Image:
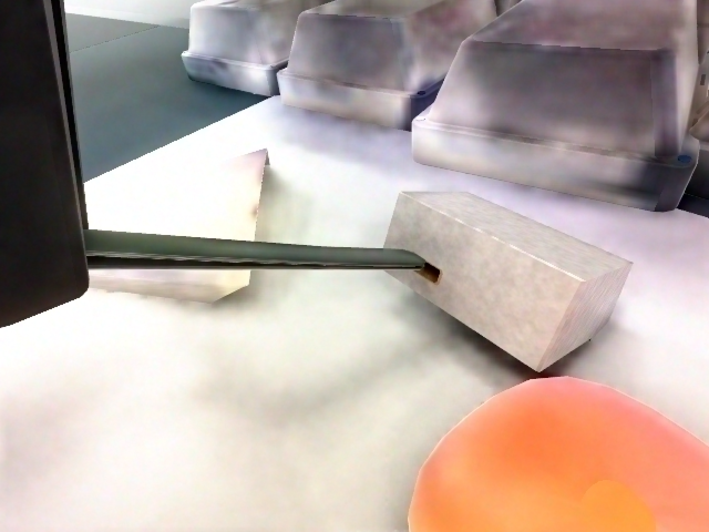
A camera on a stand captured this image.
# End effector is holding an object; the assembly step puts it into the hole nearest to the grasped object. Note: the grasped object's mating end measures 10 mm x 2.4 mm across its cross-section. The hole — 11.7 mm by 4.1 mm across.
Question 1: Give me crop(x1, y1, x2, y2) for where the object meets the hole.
crop(310, 170, 510, 370)
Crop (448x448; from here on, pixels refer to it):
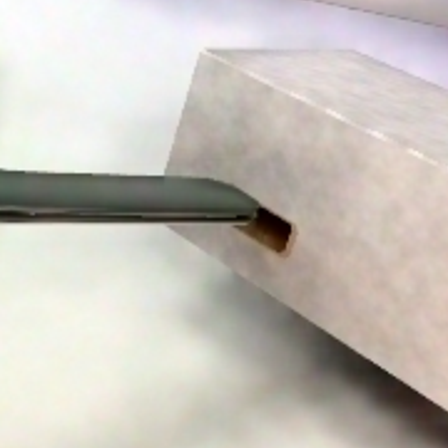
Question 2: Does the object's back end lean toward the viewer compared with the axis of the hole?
No
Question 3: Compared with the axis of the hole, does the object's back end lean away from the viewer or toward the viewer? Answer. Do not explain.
Away
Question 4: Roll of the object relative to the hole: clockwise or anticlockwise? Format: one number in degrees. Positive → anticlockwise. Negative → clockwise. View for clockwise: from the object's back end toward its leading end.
4
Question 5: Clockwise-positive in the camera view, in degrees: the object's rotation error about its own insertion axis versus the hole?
-4°
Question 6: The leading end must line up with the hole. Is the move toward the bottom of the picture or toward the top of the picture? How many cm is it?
0.2 cm down
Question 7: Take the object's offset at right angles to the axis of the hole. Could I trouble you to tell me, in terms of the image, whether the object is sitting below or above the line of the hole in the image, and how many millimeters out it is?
Above, 2 mm
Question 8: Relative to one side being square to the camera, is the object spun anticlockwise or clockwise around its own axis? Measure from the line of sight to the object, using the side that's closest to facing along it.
Clockwise
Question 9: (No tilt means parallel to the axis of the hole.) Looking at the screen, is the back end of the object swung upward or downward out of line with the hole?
upward
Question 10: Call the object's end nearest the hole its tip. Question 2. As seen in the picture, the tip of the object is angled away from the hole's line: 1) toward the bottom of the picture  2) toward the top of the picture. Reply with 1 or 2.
1
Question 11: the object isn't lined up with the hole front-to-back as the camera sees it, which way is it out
forward, toward the camera
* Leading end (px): (243, 201)
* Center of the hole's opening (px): (250, 217)
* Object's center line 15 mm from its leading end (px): (135, 196)
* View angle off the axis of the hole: 38°
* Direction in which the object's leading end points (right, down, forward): [0.86, 0.02, 0.51]
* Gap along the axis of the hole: 0.3 cm
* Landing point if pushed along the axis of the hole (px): (258, 198)
